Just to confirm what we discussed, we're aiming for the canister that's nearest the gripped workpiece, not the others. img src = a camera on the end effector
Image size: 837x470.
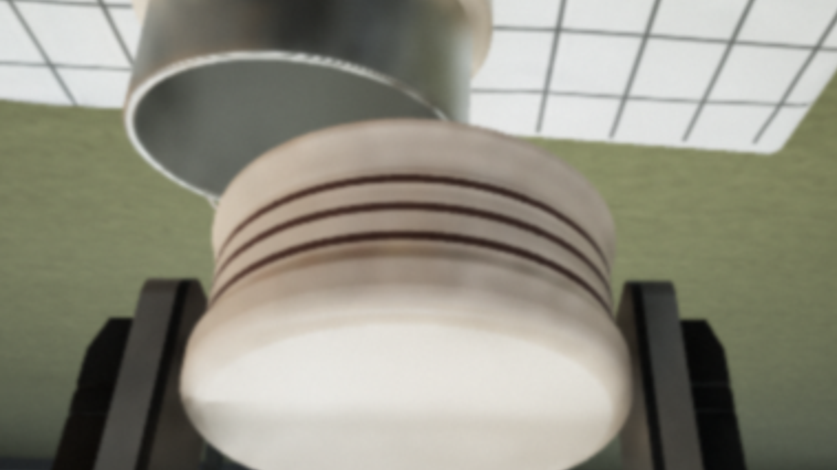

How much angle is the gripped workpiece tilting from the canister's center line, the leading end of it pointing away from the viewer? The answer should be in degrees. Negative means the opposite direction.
12

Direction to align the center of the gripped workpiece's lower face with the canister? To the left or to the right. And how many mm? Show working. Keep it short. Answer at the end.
Leading end at (418, 250), canister at (300, 151)
Gap along the axis ≈ 16.8 mm
Pushed straight on, it lands at (424, 160)
Its miss has a component of 123.7 px to the right
Scale that way ≈ 5.92 px/mm
Offset = 123.7 / 5.92 = 20.9 mm
Answer: 20.9 mm left

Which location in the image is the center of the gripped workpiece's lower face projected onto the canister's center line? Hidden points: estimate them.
(289, 241)
